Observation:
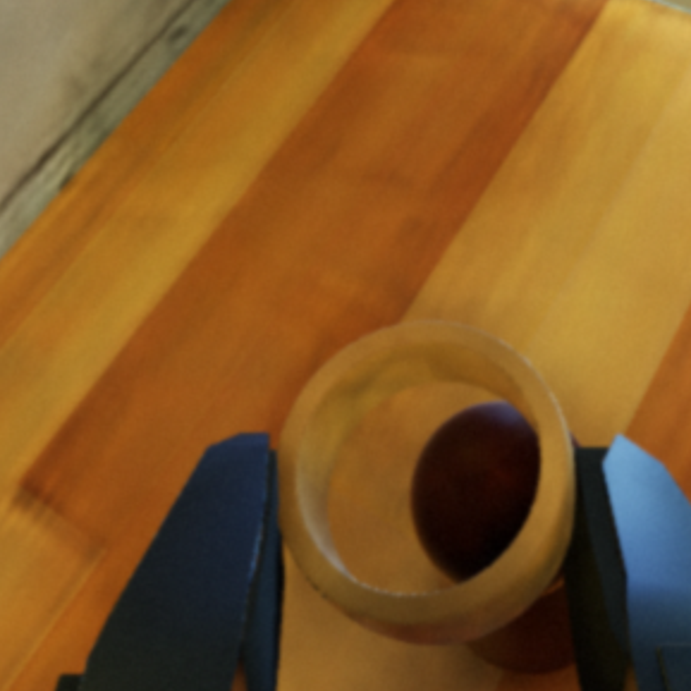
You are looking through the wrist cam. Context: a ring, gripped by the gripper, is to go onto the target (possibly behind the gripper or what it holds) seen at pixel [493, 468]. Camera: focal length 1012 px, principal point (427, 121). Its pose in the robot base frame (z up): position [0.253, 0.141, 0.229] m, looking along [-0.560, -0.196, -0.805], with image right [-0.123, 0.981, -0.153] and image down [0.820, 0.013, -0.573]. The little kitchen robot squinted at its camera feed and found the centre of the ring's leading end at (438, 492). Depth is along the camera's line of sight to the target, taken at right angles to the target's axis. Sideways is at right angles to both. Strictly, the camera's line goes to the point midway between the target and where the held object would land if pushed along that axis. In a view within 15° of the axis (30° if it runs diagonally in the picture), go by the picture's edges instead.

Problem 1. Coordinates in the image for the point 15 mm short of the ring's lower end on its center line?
(416, 460)
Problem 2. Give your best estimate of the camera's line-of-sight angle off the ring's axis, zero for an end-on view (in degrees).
19°
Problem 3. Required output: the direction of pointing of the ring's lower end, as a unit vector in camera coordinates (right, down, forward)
[0.20, 0.58, 0.79]
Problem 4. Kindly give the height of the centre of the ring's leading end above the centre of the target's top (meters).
0.0036 m
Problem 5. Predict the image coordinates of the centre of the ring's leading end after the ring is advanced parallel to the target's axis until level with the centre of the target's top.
(441, 498)
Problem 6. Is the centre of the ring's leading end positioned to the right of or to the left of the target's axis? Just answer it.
Left
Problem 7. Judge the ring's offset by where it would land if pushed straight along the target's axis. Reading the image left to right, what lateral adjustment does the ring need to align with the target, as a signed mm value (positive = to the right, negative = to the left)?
+8.9 mm
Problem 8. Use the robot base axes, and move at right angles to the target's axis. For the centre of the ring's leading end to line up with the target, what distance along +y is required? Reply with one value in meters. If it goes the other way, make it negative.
+0.0073
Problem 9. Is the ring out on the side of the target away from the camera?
No
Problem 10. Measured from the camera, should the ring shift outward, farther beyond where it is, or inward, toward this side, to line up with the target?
Outward
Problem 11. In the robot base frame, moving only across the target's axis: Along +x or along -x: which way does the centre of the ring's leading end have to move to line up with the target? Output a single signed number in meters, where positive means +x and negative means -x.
-0.0050
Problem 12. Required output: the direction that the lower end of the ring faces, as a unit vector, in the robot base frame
[0.01, 0.05, -1.00]
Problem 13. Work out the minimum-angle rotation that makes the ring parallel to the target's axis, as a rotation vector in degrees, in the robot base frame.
[-3, 0, 0]
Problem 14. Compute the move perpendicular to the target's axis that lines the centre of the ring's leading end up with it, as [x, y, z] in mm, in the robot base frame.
[-5.0, 7.3, 0.0]
